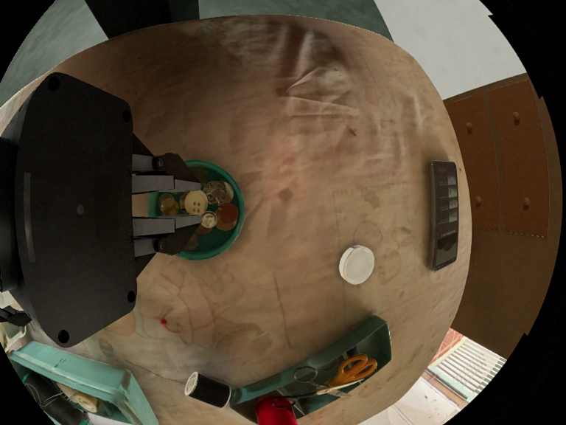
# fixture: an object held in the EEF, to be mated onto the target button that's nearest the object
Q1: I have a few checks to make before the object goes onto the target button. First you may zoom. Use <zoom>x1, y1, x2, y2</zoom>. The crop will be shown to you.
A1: <zoom>140, 150, 240, 250</zoom>
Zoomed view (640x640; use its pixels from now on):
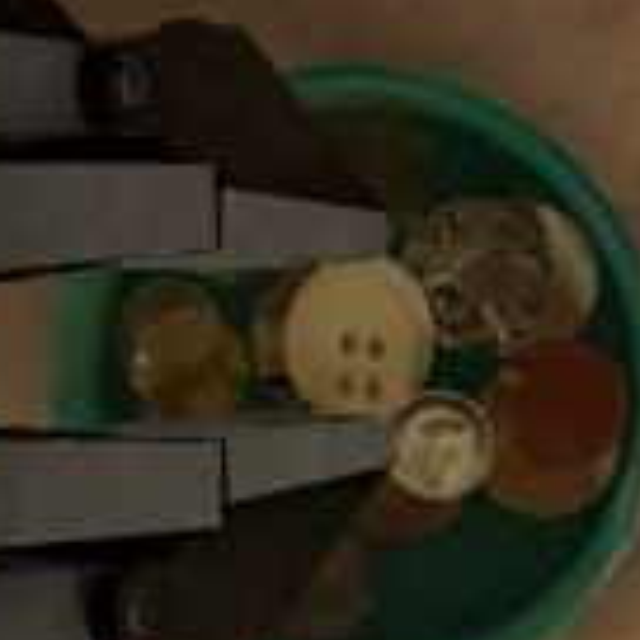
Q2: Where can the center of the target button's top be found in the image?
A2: (327, 340)
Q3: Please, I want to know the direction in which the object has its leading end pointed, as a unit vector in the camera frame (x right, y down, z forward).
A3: [-0.05, -0.05, 1.00]
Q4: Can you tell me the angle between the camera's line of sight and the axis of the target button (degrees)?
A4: 9.7
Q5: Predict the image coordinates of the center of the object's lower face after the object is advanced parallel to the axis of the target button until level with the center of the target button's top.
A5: (390, 336)
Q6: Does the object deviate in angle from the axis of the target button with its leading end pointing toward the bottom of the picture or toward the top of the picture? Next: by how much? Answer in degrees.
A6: Unclear from this view: somewhere between 22.0° up and 16.0° down. A closer look or another angle would help.
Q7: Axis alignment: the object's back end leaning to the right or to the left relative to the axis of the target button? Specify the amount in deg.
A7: Can't tell exactly from this view: probably between 32.0° left and 9.0° right. A closer look or another angle would help.
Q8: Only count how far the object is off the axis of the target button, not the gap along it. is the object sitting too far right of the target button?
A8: yes
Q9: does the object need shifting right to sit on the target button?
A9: no
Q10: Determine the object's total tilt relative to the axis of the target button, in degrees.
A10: 12.1
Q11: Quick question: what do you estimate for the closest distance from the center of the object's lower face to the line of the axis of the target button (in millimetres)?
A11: 9.1
